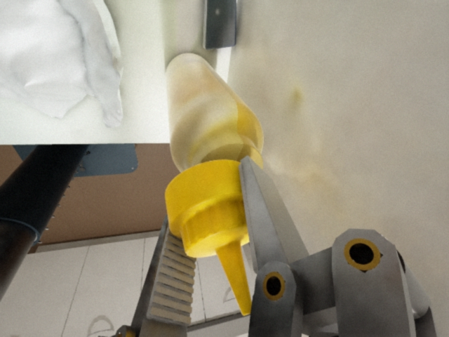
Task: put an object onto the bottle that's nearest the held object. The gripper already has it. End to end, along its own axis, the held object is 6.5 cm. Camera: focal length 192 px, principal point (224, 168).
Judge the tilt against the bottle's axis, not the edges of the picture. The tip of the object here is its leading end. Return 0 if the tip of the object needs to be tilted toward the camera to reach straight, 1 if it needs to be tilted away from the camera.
1
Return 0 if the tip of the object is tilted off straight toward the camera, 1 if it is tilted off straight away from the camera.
0
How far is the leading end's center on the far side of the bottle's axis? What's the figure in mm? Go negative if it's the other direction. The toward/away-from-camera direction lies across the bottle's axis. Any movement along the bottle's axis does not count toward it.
-7.3
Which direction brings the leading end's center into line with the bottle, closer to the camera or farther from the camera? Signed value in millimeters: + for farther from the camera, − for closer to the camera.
7.3
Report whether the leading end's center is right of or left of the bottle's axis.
Left
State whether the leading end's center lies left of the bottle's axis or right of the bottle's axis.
Left
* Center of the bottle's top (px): (230, 174)
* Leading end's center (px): (209, 188)
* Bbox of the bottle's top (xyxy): [194, 143, 264, 199]
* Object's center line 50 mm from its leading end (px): (237, 276)
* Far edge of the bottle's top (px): (236, 196)
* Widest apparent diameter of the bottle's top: 72 px
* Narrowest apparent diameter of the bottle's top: 52 px
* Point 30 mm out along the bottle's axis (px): (244, 207)
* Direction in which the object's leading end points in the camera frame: [-0.30, -0.78, 0.56]
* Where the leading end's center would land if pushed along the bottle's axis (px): (206, 174)
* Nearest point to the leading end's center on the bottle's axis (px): (235, 187)
